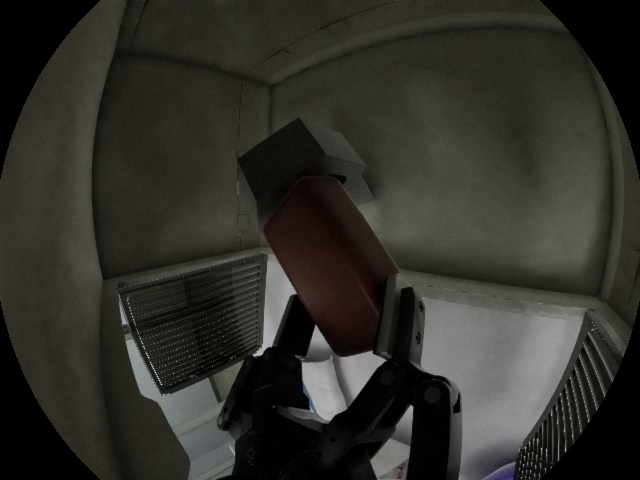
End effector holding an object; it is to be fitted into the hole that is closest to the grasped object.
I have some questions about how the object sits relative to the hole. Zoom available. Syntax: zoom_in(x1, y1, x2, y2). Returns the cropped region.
zoom_in(170, 30, 500, 360)
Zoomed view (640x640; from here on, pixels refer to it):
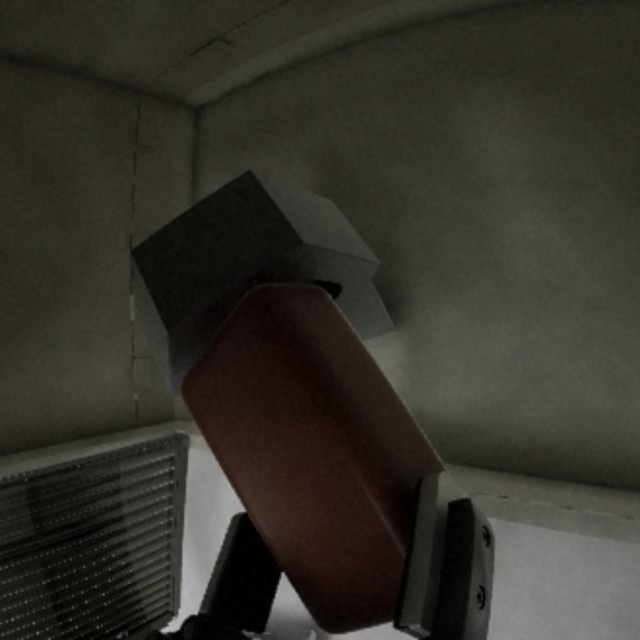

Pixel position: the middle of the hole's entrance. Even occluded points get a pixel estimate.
(273, 330)

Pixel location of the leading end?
(242, 331)

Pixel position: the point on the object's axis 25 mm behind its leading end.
(281, 394)

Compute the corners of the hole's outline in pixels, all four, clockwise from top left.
(289, 275), (350, 285), (262, 369), (198, 377)

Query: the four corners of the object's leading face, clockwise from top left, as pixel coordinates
(250, 280), (312, 281), (236, 367), (177, 379)

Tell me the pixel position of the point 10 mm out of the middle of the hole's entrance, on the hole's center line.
(286, 352)

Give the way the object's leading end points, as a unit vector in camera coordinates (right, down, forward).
[-0.52, -0.83, 0.20]

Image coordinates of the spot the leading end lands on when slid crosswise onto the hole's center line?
(277, 336)

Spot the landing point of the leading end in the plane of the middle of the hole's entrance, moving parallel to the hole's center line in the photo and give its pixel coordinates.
(238, 324)

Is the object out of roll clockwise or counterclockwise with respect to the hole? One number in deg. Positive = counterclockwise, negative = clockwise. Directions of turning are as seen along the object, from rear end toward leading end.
3

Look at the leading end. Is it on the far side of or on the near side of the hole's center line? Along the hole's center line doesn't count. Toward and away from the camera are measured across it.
near side

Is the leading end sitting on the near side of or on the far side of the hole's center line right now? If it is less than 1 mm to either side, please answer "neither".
near side

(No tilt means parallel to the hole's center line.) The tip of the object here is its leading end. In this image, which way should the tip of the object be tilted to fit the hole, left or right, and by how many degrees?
Right, 2 degrees

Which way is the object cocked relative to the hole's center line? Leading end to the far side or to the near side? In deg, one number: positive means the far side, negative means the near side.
-2
